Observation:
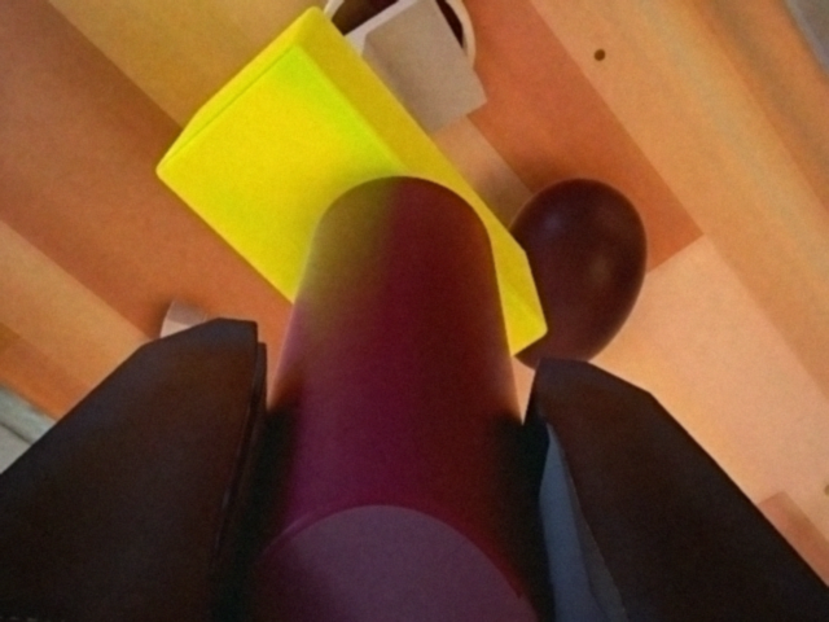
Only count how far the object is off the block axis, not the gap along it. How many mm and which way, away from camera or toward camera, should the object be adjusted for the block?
1.9 mm away from the camera.
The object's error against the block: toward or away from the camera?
Toward
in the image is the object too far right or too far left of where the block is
too far right
